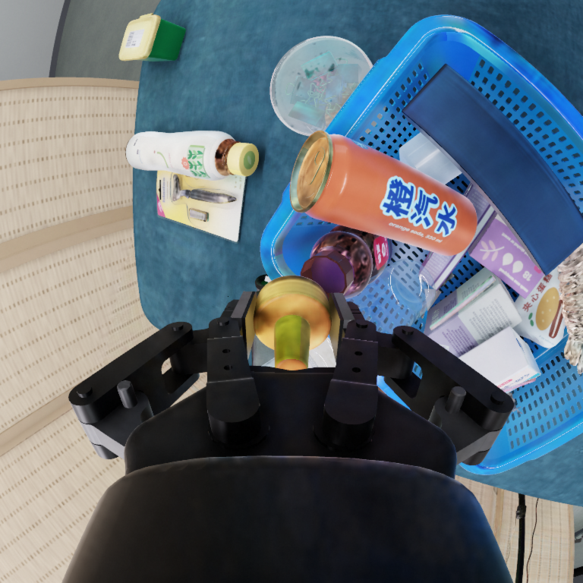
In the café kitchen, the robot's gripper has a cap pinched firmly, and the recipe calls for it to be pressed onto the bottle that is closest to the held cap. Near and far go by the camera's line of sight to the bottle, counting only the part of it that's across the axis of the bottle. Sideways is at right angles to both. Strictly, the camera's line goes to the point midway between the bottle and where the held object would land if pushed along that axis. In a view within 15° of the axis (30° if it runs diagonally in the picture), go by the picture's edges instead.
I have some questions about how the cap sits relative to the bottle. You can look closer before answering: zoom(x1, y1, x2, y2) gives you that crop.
zoom(170, 190, 400, 420)
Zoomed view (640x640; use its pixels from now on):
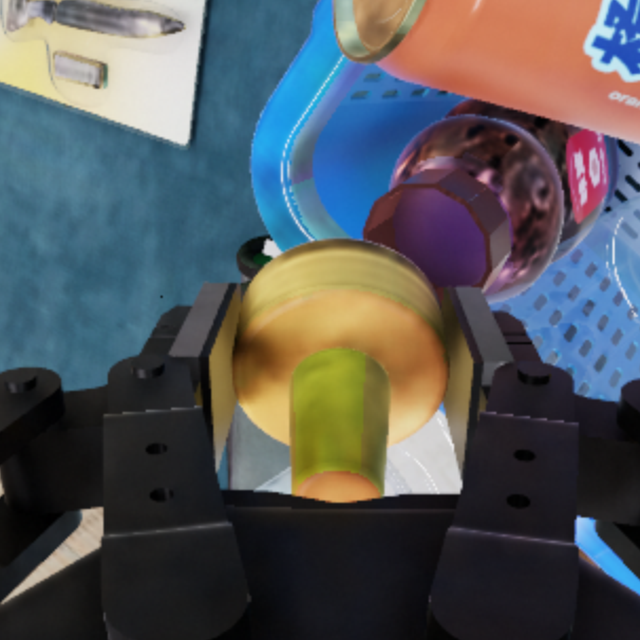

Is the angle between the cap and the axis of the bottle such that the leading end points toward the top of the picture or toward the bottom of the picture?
up

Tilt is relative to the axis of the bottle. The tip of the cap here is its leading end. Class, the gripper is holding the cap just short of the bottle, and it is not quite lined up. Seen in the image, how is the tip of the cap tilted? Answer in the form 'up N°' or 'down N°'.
up 26.6°

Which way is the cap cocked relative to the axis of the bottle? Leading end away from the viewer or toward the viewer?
away

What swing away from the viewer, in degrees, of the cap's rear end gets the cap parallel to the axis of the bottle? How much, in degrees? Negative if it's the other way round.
12.4

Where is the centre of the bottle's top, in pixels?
[424, 250]

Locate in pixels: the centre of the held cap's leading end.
[341, 321]

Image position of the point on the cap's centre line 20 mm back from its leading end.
[339, 385]

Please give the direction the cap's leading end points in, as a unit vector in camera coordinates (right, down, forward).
[0.01, -0.55, 0.83]

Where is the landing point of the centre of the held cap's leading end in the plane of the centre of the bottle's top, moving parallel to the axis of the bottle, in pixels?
[424, 251]

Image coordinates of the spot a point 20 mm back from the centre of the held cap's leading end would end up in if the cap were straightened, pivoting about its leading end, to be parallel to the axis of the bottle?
[289, 363]
